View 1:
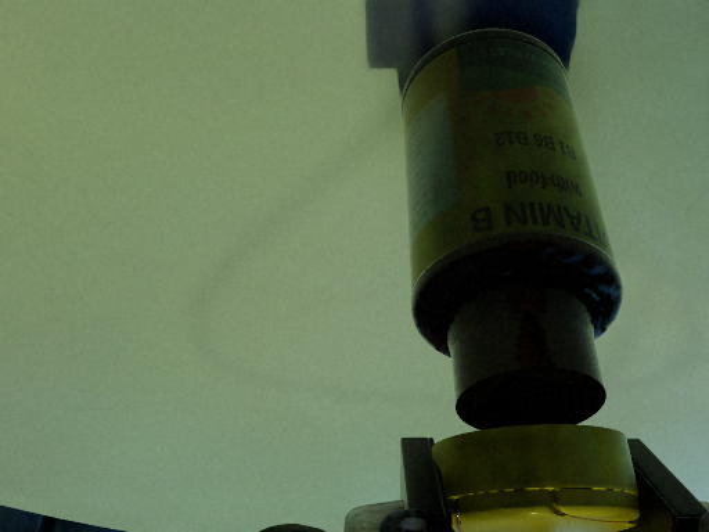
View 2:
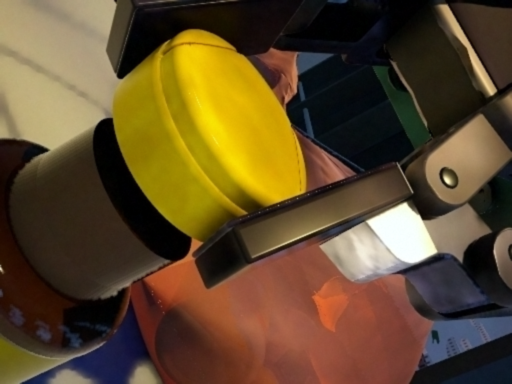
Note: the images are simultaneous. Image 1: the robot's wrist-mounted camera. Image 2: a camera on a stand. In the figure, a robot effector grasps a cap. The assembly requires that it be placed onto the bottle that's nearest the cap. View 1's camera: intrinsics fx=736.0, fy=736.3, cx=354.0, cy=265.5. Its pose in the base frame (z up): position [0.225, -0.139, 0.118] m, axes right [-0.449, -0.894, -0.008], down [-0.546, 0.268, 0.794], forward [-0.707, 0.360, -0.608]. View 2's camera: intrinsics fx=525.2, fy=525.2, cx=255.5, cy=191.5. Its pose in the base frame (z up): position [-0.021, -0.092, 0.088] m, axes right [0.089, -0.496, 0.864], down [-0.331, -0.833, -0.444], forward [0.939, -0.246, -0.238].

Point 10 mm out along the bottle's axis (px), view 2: (188, 165)
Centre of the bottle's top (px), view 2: (147, 188)
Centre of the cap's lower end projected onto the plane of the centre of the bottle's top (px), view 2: (147, 178)
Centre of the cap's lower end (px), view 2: (189, 155)
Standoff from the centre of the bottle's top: 10.5 mm
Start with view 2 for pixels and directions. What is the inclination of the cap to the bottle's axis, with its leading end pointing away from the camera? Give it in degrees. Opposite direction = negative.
13
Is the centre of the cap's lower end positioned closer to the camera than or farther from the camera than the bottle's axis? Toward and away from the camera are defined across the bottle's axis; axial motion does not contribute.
Farther
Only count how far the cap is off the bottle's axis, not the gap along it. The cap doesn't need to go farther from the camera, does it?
No, it doesn't.
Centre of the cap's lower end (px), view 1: (526, 445)
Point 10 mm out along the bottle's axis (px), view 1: (536, 447)
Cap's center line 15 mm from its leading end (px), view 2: (247, 119)
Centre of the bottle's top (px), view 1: (529, 403)
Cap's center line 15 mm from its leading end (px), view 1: (535, 521)
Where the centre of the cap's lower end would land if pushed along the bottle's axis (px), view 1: (520, 399)
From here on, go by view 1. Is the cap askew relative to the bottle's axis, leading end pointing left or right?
Right
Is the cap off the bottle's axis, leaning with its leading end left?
No
